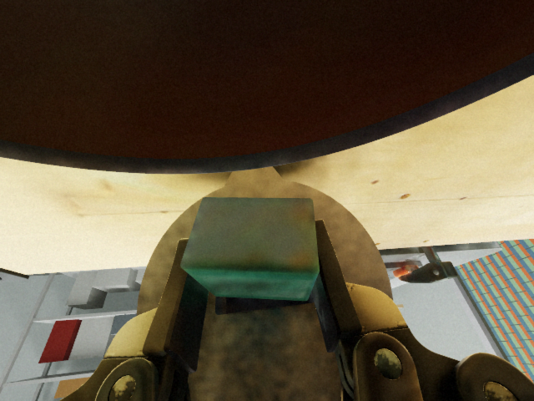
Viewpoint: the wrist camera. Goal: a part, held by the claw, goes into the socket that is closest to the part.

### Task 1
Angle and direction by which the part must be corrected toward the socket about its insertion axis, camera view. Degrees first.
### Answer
10° counterclockwise

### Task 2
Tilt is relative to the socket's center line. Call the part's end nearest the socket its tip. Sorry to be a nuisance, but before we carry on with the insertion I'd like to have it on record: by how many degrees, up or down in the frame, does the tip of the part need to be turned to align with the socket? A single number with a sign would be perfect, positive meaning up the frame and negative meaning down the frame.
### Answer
+4°

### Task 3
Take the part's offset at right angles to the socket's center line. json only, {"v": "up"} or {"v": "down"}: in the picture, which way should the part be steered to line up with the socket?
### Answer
{"v": "down"}

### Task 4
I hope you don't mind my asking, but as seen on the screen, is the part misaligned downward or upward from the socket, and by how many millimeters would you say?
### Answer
Upward, 0.9 mm

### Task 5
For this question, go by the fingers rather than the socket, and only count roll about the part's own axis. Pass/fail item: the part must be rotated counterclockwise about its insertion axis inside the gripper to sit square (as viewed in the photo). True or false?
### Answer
True
